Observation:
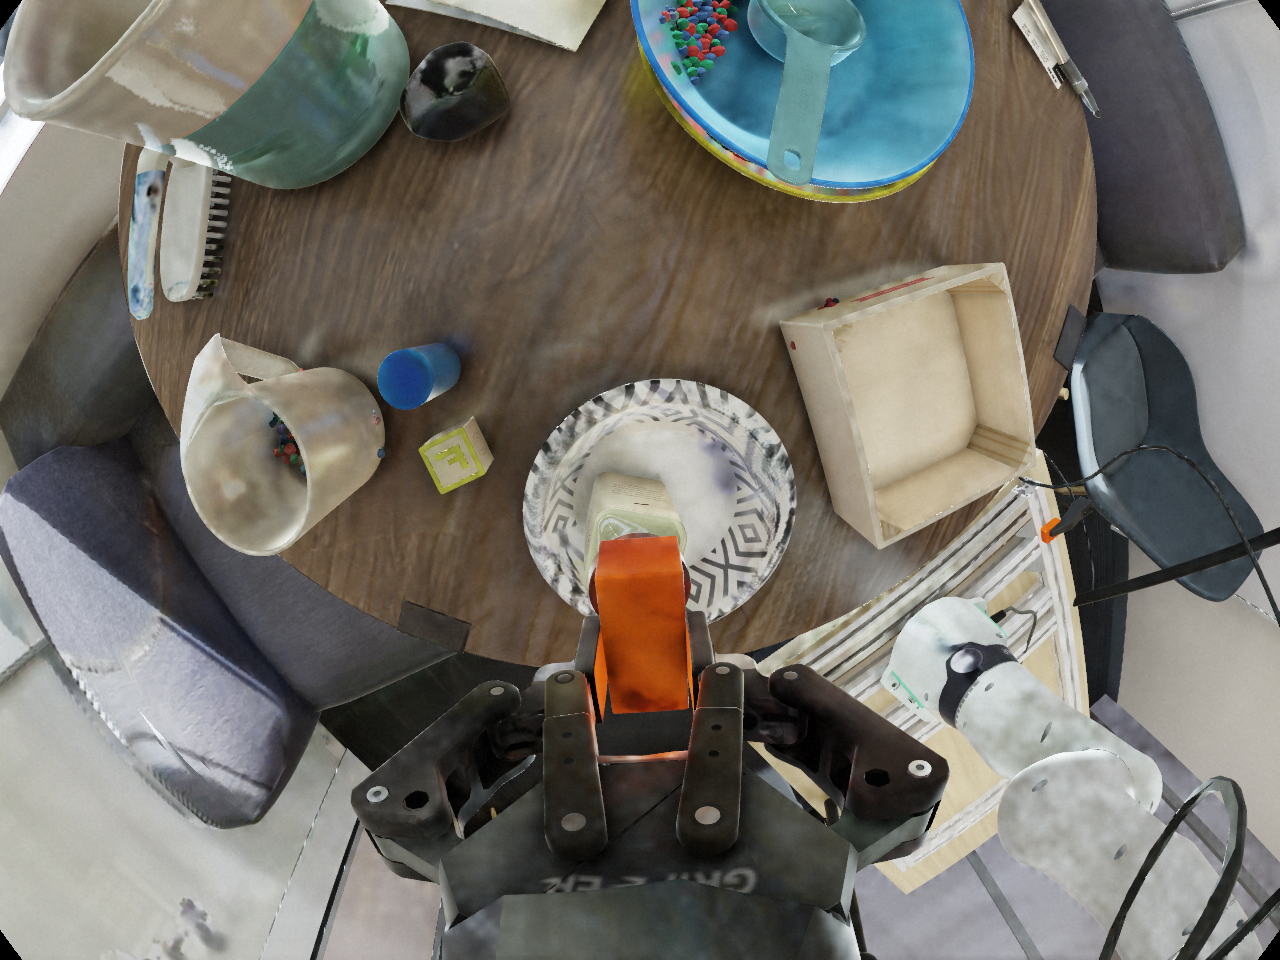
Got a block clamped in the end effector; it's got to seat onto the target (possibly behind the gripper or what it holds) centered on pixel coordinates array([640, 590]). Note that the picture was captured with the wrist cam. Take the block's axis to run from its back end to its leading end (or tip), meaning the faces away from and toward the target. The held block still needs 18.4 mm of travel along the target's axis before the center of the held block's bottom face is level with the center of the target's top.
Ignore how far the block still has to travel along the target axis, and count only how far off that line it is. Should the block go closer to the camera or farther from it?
Farther
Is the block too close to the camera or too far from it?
Too close
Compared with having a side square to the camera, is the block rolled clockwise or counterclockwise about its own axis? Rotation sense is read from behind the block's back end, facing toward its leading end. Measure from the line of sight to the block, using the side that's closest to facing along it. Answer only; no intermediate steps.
counterclockwise
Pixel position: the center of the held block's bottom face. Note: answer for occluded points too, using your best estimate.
[644, 606]
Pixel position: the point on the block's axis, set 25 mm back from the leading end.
[645, 643]
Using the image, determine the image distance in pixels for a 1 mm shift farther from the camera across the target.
2.1
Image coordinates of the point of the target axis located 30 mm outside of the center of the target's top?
[648, 628]
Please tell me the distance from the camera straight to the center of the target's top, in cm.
22.8 cm
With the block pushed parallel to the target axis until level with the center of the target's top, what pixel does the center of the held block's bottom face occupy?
[639, 584]
